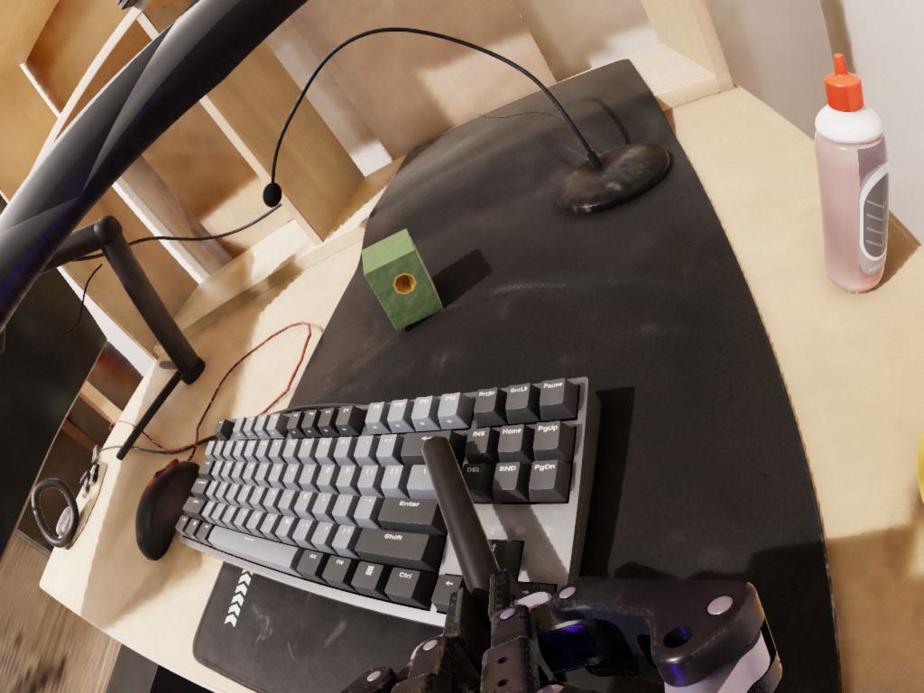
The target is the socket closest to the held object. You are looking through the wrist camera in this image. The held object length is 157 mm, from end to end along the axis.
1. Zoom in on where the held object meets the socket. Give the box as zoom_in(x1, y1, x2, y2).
zoom_in(290, 200, 610, 520)
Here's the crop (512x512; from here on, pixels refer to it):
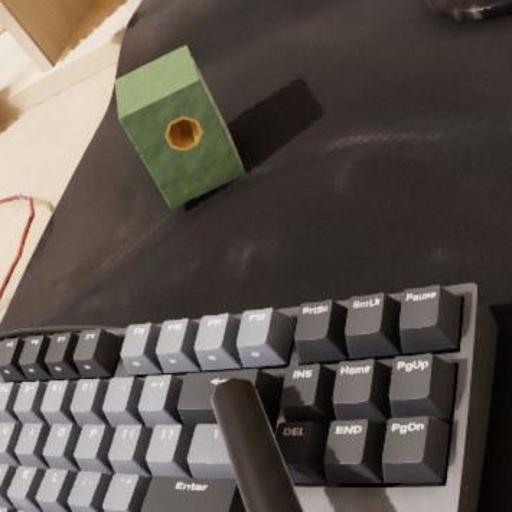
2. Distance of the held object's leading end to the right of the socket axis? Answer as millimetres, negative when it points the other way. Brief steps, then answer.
Leading end at x=232, y=391, socket at x=183, y=133
Gap along the axis ≈ 185.6 mm
Pushed straight in, it lands at x=167, y=130
Its miss has a component of 14.6 px to the left
Scale that way ≈ 1.94 px/mm
Offset = 14.6 / 1.94 = 7.5 mm
So: -7.5
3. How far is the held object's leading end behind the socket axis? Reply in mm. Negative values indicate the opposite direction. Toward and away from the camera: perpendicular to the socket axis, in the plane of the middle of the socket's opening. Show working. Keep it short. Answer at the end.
Leading end at x=232, y=391, socket at x=183, y=133
Gap along the axis ≈ 185.6 mm
Pushed straight in, it lands at x=167, y=130
Its miss has a component of 6.8 px toward the viewer
Scale that way ≈ 1.74 px/mm
Offset = 6.8 / 1.74 = 3.9 mm
So: -3.9
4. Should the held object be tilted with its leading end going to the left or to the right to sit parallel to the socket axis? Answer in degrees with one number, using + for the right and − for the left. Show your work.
Leading end at x=232, y=391
30 mm back along its center line: x=258, y=464
If it were straight, that would be at x=252, y=465
The difference has a component of 6.1 px to the right
At about 3.51 px/mm, that's 6.1 / 3.51 = 1.7 mm
Its back end leans asin(1.7 / 30) = 3° that way, so its leading end points to the left
So: +3
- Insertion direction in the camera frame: [-0.22, -0.55, 0.81]
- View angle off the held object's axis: 47°
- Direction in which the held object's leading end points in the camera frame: [-0.28, -0.54, 0.79]
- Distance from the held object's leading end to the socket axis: 8.5 mm
